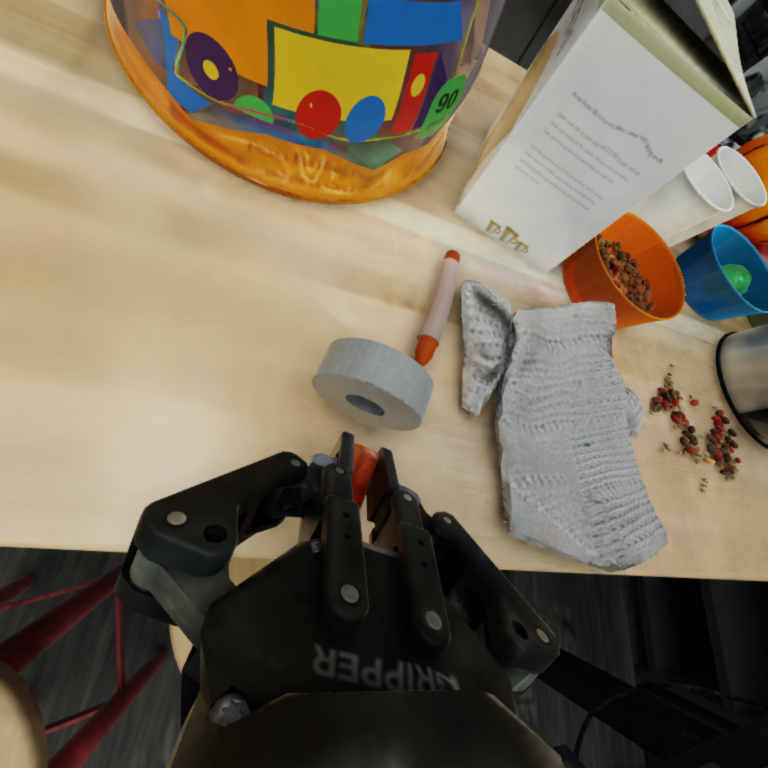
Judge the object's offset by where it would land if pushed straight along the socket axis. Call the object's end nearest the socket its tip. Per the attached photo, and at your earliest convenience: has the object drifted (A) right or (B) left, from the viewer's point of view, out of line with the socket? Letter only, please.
A
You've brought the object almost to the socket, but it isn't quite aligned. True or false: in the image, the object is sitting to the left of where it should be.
False
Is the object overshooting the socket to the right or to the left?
right
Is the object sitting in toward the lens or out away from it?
out
